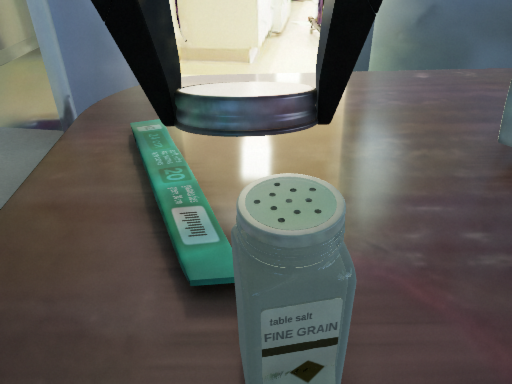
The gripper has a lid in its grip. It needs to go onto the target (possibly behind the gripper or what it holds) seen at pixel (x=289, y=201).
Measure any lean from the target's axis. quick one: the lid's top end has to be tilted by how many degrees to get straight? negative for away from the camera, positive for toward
+14°
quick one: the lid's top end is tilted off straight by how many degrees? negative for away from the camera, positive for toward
-14°
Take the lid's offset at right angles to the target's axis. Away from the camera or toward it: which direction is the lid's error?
Toward the camera.
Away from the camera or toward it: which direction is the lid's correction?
Away from the camera.
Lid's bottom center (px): (246, 122)
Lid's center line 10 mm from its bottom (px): (246, 89)
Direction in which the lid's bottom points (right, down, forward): [0.01, 0.94, 0.33]
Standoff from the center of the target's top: 31.9 mm
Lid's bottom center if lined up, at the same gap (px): (292, 118)
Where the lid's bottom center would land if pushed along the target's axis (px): (249, 205)
